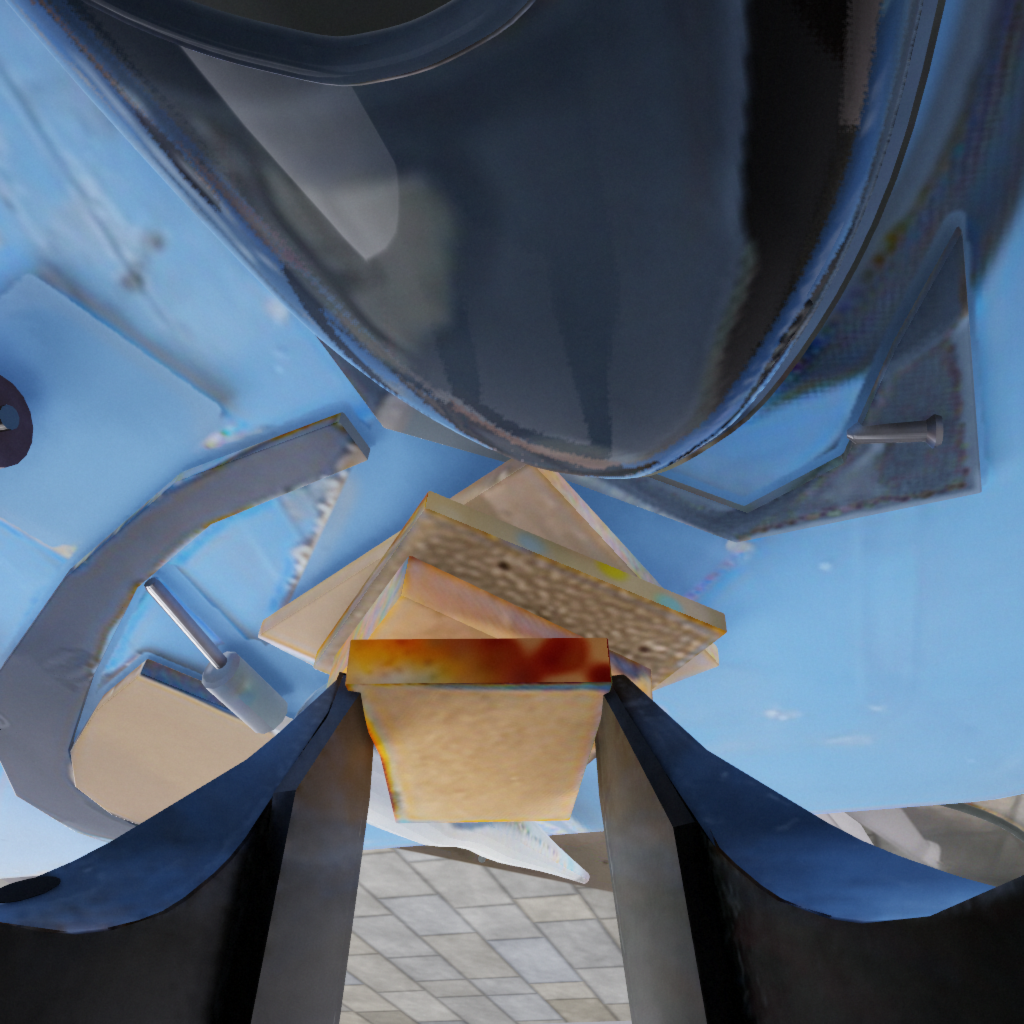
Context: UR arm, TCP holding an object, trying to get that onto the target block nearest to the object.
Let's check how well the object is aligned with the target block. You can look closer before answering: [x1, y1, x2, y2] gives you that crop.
[250, 420, 790, 960]
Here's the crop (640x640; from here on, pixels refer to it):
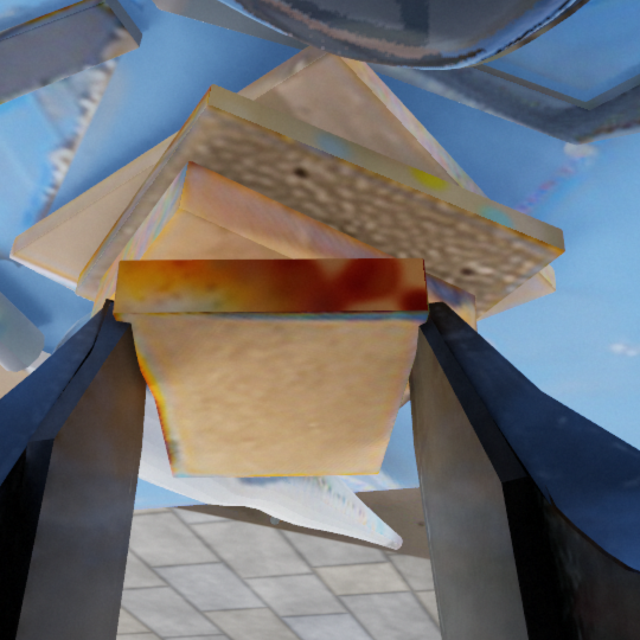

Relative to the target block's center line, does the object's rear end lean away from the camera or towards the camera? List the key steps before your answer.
If it were straight, the object would be seen about 59° from end-on
It's seen about 63° from end-on
Its rear end leans 63 - 59 = 4° away from the camera, so its leading end points towards the camera
Answer: away

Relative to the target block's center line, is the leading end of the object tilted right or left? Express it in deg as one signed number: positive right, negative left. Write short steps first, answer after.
Leading end at (274, 356)
10 mm back along its center line: (273, 420)
If it were straight, that would be at (267, 418)
The difference has a component of 6.5 px right
At about 6.97 px/mm, that's 6.5 / 6.97 = 0.9 mm
Its rear end leans asin(0.9 / 10) = 5° that way, so its leading end points left
Answer: -5

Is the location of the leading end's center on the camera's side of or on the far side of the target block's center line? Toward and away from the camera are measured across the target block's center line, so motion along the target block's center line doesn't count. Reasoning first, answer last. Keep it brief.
Leading end at (274, 356), target block at (288, 332)
Gap along the axis ≈ 5.7 mm
Pushed straight on, it lands at (277, 324)
Its miss has a component of 7.3 px towards the camera
Scale that way ≈ 3.56 px/mm
Offset = 7.3 / 3.56 = 2.1 mm
Answer: camera's side
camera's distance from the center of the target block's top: 16.6 cm
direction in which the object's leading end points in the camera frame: [-0.02, -0.76, 0.65]
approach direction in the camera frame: [0.07, -0.71, 0.70]
